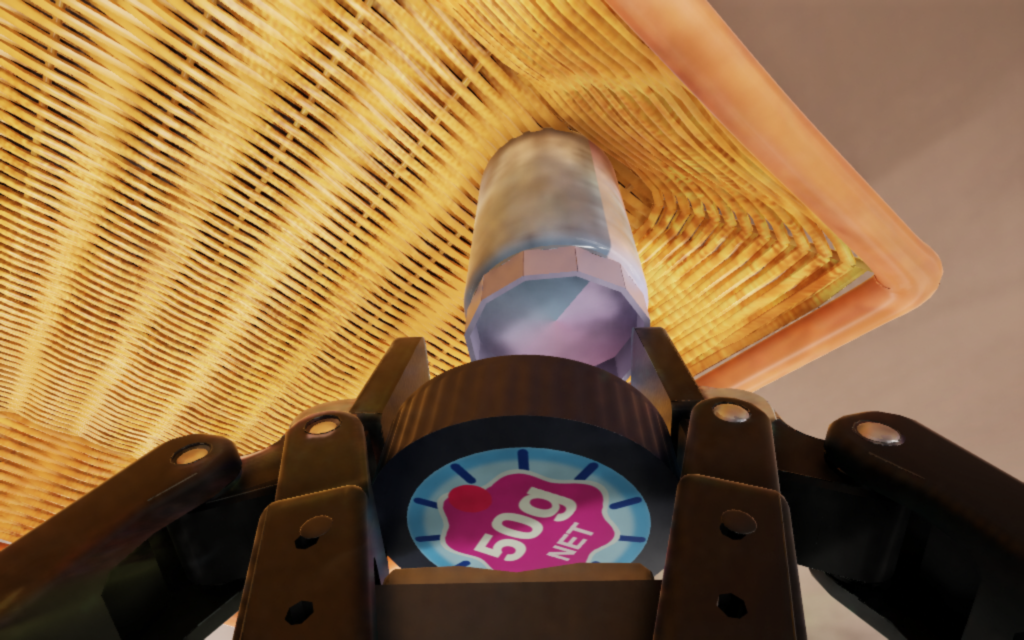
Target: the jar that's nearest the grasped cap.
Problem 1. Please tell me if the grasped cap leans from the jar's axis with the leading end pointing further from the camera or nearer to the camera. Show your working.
Leading end at (527, 463)
10 mm back along its center line: (526, 511)
If it were straight, that would be at (527, 515)
The difference has a component of 3.9 px nearer to the camera
At about 2.89 px/mm, that's 3.9 / 2.89 = 1.3 mm
Its tail end leans asin(1.3 / 10) = 7° that way, so its leading end points further from the camera
So: Further

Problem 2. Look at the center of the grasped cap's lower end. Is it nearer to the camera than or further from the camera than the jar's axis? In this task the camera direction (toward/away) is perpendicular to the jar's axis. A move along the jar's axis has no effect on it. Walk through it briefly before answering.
Leading end at (527, 463), jar at (557, 345)
Gap along the axis ≈ 36.8 mm
Pushed straight on, it lands at (528, 327)
Its miss has a component of 19.1 px nearer to the camera
Scale that way ≈ 2.97 px/mm
Offset = 19.1 / 2.97 = 6.4 mm
So: Nearer

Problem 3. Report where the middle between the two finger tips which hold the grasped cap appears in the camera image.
(533, 368)

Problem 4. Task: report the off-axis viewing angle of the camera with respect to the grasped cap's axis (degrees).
50°

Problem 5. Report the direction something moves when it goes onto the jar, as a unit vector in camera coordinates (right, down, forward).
[0.03, -0.67, 0.74]
